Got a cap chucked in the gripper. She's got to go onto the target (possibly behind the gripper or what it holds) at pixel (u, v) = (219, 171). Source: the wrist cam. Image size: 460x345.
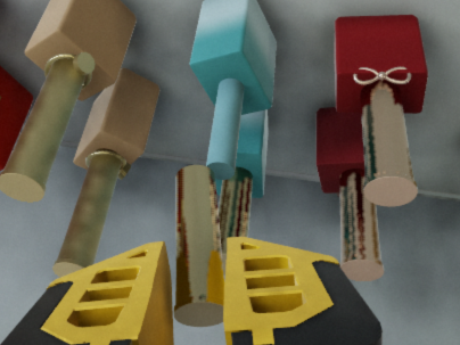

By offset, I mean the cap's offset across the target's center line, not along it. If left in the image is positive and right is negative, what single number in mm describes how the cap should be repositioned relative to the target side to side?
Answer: -7.3 mm

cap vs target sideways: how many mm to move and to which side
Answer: 7.3 mm, right

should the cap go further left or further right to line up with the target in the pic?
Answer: further right

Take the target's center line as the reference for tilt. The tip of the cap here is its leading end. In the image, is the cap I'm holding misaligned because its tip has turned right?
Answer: No

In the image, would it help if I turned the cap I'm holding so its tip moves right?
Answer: Yes

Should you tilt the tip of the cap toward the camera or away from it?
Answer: toward
